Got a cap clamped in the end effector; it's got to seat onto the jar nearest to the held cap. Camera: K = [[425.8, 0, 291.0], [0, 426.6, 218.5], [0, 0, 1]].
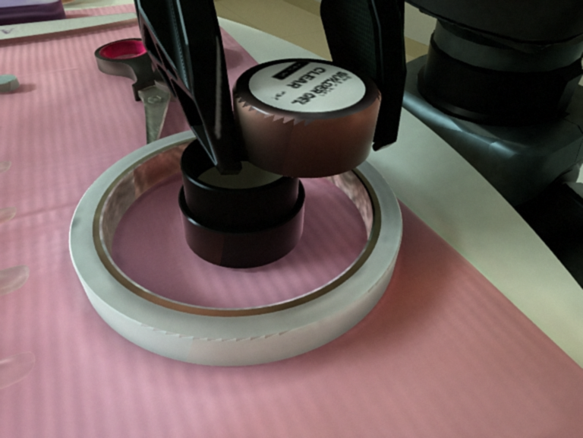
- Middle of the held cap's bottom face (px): (303, 139)
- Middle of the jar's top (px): (240, 155)
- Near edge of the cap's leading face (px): (307, 180)
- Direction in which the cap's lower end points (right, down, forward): [-0.03, 0.75, 0.66]
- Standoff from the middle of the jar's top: 4.4 mm
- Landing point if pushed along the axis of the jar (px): (302, 153)

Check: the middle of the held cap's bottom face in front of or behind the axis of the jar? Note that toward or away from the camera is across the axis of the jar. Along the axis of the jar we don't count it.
Behind

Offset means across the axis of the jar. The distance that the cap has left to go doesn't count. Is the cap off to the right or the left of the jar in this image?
The right

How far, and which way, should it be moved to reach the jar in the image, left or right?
17.1 mm left
